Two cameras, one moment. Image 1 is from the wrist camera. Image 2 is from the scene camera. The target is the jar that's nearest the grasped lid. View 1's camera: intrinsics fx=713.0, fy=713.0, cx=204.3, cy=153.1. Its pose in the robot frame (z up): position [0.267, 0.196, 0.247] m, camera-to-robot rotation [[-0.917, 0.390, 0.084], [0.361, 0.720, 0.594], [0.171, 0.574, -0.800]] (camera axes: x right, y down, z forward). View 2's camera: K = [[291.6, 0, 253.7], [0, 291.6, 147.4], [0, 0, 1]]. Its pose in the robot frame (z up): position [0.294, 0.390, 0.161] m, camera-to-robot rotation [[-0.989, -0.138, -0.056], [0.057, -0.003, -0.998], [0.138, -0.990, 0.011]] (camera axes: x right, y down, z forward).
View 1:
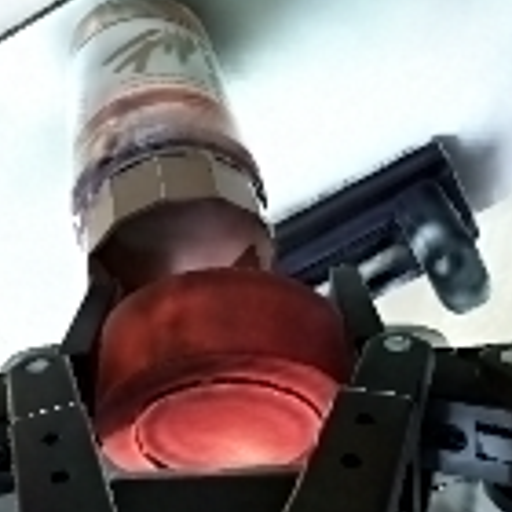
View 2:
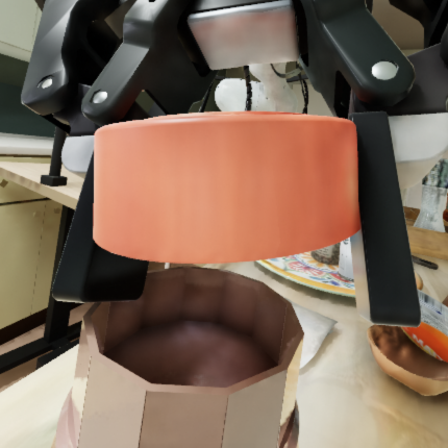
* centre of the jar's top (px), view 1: (183,271)
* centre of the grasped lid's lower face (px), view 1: (224,350)
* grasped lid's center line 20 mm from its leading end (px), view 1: (227,434)
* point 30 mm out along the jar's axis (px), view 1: (204,371)
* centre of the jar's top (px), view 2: (200,309)
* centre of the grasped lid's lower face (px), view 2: (232,216)
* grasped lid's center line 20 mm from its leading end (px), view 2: (229,127)
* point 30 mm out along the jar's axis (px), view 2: (217,183)
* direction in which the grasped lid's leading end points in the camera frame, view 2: [0.04, 1.00, -0.01]
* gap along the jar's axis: 24 mm
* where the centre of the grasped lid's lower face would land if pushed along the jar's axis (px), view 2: (218,320)
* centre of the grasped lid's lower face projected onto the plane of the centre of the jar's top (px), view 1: (205,274)
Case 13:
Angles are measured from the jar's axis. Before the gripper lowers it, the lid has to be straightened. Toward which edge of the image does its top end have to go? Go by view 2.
Right
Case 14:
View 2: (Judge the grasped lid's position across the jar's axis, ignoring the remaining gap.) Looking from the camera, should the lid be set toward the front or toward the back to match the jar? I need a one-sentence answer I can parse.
It should be set toward the back.
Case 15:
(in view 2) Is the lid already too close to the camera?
Yes
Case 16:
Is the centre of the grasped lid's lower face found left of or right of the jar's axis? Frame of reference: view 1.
right
